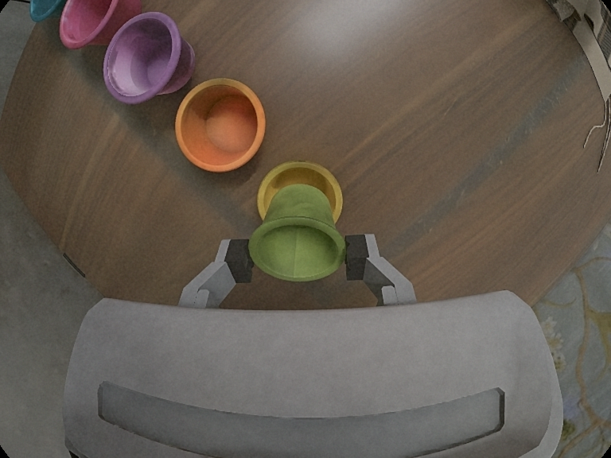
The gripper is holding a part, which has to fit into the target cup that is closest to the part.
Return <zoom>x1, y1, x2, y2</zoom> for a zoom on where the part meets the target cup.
<zoom>230, 120, 370, 260</zoom>
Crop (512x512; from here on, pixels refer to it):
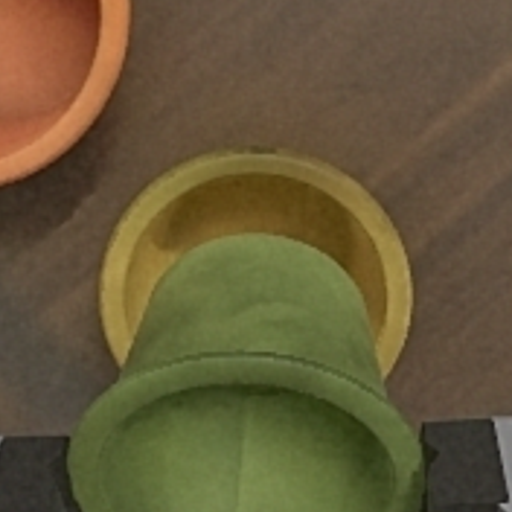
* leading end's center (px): (257, 320)
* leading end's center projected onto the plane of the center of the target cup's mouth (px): (258, 304)
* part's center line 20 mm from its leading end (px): (251, 405)

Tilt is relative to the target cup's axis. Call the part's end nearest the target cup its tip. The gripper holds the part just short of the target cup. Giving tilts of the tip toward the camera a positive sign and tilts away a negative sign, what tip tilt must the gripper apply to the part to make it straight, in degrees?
-19°

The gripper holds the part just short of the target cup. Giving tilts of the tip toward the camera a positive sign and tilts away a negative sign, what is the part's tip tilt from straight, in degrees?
+19°
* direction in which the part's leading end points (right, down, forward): [0.02, -0.70, 0.72]
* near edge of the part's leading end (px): (264, 230)
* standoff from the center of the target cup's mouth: 8.5 mm
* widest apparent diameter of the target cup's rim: 265 px
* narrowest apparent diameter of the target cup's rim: 248 px
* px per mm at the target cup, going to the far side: 5.4
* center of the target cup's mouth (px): (254, 305)
